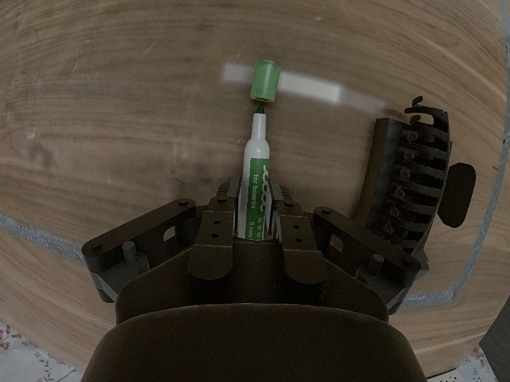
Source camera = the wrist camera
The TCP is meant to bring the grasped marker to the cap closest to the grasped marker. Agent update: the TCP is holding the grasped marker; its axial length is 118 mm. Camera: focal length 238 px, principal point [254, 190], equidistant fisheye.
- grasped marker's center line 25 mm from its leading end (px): [259, 142]
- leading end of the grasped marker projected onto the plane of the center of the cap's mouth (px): [262, 99]
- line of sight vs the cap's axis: 81 degrees
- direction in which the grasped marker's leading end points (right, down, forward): [0.07, -0.98, -0.17]
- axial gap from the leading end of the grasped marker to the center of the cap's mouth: 3.2 mm
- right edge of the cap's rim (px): [269, 100]
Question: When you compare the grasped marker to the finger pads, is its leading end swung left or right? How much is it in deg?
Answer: 0 degrees
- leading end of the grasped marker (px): [261, 104]
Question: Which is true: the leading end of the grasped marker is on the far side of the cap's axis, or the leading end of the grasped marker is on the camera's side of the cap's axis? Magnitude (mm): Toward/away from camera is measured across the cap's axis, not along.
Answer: Unclear from this view: probably between 6.0 mm to the camera's side and 12.0 mm to the far side. I'd look again from closer, or from another side.
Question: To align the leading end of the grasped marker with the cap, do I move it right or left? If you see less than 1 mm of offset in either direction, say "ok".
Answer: ok
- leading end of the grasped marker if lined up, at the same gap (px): [261, 104]
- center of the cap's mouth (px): [262, 99]
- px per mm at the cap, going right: 1.6
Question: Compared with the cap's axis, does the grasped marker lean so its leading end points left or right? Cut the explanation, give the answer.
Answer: left
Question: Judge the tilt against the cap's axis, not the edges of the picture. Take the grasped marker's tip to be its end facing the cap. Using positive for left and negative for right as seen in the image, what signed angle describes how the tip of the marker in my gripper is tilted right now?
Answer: 6°
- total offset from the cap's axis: 1.7 mm
